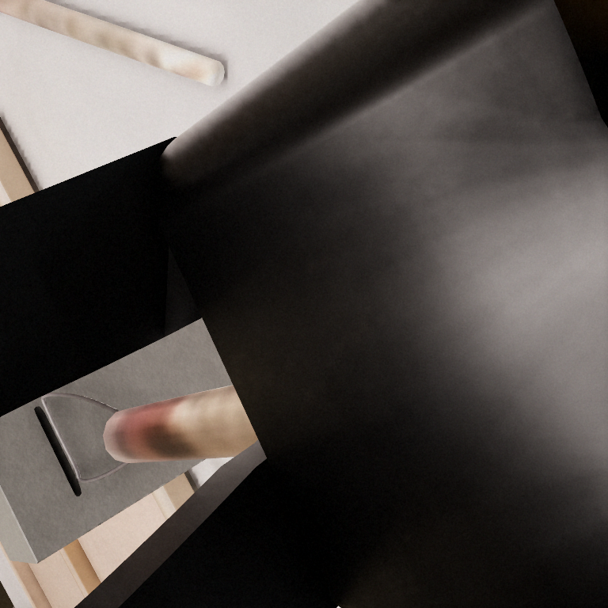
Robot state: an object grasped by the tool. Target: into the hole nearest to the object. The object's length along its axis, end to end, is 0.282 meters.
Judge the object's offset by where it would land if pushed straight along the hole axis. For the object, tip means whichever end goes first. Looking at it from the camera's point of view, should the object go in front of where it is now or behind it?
front

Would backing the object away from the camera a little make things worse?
Yes

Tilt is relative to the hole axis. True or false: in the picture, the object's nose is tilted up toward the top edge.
True

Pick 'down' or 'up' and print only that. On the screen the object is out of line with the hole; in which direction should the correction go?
down

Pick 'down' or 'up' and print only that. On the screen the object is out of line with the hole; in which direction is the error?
up

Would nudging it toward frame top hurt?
Yes

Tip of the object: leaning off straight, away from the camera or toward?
Toward

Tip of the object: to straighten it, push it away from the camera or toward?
Away

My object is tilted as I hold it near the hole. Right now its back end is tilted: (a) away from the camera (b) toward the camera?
a
